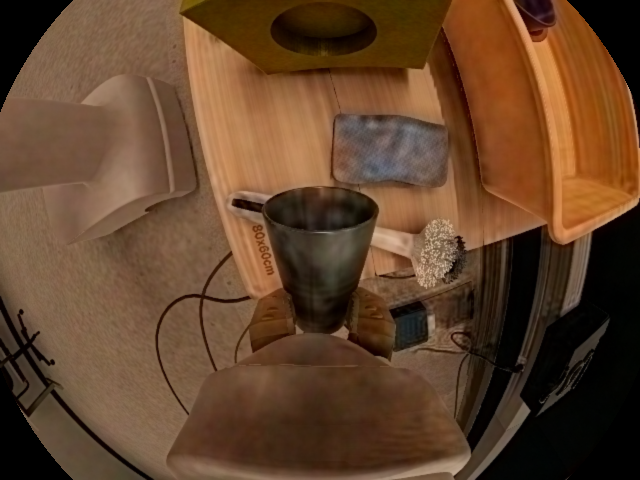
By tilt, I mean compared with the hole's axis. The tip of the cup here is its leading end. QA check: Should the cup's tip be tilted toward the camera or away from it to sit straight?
The tip should be tilted 14° away from the camera.
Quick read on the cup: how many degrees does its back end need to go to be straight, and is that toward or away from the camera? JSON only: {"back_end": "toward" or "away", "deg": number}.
{"back_end": "toward", "deg": 14}
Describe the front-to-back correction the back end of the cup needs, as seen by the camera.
Leaning toward the camera
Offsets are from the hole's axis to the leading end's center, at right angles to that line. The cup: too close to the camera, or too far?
Too close
